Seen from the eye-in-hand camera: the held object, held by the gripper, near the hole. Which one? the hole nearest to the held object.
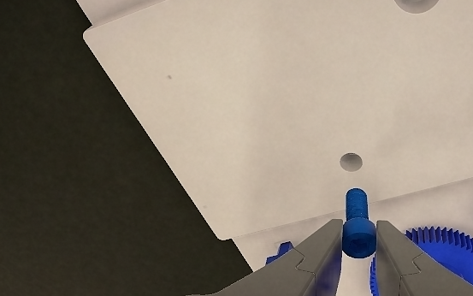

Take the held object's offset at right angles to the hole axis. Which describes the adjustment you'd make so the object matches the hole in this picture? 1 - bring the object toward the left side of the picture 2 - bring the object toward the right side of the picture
1
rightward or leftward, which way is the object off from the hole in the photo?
rightward
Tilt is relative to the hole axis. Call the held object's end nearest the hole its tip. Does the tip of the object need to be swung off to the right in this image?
Yes.
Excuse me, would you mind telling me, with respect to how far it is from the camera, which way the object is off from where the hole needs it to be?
Too far from the camera
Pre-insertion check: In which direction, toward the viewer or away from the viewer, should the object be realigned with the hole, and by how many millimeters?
Toward the viewer, 1.2 mm
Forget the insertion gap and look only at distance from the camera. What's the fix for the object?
Move it toward the camera.
